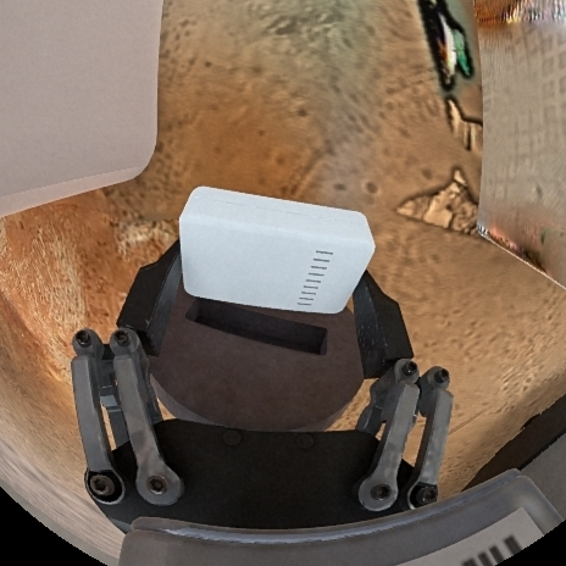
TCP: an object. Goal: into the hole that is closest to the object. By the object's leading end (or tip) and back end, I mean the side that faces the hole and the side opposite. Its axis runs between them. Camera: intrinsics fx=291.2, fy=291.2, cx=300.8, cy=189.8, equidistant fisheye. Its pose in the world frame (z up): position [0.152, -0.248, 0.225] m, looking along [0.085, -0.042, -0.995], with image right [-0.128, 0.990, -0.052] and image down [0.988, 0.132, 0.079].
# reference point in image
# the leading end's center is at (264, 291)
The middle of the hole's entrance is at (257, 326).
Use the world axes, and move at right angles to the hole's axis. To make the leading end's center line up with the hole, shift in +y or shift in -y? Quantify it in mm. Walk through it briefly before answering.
Move right ≈ -0.3 mm, along [0.08, 0.99, -0.09]
Move away from the camera ≈ 0.6 mm, along [-0.21, -0.07, -0.98]
y: -0.3 × 0.99 + 0.6 × -0.07 = -0.3 mm
Answer: -y, 0.3 mm
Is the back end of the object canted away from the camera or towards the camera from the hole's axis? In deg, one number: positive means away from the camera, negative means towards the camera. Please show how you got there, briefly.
If it were straight, the object would be seen about 52° from end-on
It's seen about 38° from end-on
Its back end leans 52 - 38 = 14° towards the camera, so its leading end points away from the camera
Answer: -14
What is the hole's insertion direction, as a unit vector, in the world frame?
[0.97, -0.10, -0.20]
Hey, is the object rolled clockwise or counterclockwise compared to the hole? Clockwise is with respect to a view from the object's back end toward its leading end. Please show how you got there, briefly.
Across its leading end, its midline runs from (192, 279) to (335, 298)
Matched to the hole, that would run from (196, 269) to (335, 309)
So it's rolled about 11° counterclockwise
Answer: counterclockwise
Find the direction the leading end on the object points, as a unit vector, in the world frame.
[0.89, -0.13, -0.44]
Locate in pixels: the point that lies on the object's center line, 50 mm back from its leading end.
(281, 216)
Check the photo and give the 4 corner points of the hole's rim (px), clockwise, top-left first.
(198, 294), (327, 328), (326, 356), (183, 318)
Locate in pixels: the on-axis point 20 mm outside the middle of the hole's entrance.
(262, 300)
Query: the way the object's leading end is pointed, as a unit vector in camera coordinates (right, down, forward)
[-0.22, 0.83, 0.52]
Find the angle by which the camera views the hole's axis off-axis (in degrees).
45 deg
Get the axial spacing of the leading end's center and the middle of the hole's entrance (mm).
26.7 mm
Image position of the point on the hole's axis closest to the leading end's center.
(264, 290)
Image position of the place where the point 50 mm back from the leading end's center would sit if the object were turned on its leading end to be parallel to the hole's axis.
(282, 202)
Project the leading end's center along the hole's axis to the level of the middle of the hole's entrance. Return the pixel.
(258, 327)
